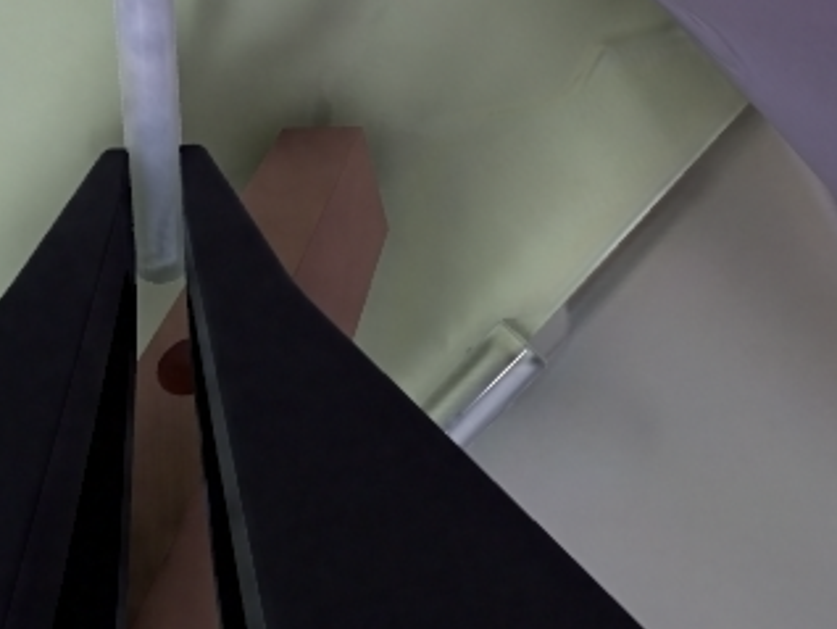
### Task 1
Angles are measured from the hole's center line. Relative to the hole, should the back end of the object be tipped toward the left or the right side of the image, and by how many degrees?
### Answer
Toward the left side, 15.8 degrees

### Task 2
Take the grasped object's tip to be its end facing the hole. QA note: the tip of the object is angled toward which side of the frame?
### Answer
Left

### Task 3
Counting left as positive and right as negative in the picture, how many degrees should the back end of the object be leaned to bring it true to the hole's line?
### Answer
15.8°

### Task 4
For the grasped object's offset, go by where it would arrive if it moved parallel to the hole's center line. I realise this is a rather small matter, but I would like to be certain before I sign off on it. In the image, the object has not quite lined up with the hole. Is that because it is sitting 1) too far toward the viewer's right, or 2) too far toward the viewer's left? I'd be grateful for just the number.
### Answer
1

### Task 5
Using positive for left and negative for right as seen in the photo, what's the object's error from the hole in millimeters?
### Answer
-1.2 mm

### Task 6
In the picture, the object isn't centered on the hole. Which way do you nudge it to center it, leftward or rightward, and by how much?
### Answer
Leftward, 1.2 mm

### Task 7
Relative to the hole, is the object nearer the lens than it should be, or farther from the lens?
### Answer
Nearer
